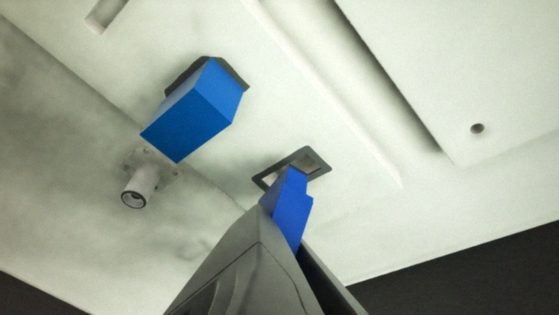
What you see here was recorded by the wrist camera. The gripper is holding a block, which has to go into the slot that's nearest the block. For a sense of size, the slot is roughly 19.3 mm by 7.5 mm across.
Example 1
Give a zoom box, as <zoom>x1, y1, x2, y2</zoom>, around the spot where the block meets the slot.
<zoom>230, 120, 370, 260</zoom>
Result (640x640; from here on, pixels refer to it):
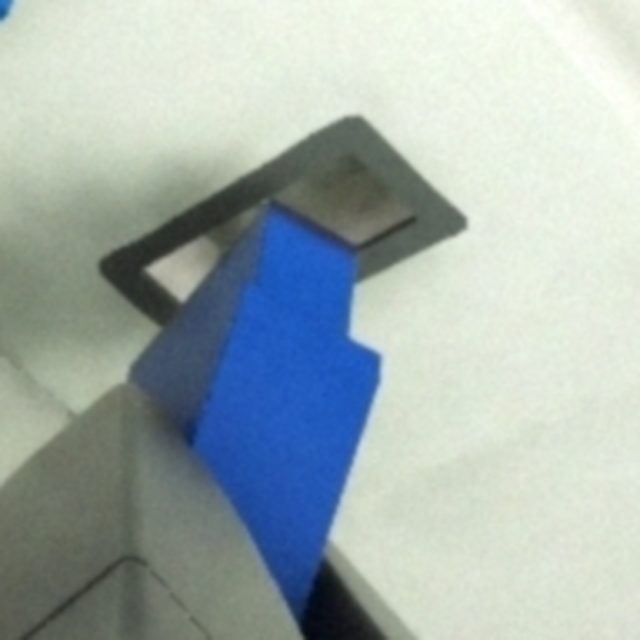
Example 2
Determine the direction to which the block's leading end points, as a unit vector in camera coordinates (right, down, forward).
[0.13, -0.60, 0.79]
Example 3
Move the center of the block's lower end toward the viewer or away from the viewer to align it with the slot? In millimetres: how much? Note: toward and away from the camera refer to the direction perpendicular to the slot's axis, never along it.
Away, 0.7 mm
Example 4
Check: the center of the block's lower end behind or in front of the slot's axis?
In front
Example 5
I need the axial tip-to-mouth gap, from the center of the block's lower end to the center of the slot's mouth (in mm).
7.0 mm
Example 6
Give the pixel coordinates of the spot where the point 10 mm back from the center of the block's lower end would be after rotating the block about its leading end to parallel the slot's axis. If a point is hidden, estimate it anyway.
[221, 427]
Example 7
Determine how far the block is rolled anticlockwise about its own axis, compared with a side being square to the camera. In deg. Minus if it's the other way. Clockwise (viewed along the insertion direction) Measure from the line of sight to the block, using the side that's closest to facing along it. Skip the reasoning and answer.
-24
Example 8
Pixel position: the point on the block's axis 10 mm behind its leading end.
[219, 419]
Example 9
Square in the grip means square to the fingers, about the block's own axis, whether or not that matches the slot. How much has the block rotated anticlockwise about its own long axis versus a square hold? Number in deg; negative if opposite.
+13
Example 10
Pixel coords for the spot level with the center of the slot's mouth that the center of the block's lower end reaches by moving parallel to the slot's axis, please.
[250, 235]
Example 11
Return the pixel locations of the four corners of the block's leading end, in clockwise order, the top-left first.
[271, 197], [358, 246], [211, 409], [129, 367]
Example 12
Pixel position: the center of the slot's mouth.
[274, 247]
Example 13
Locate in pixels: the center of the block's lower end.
[239, 309]
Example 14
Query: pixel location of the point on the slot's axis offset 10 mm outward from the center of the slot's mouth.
[259, 354]
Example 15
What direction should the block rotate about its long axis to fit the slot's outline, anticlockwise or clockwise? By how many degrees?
Clockwise, 18°
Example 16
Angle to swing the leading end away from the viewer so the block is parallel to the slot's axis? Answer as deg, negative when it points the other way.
-4
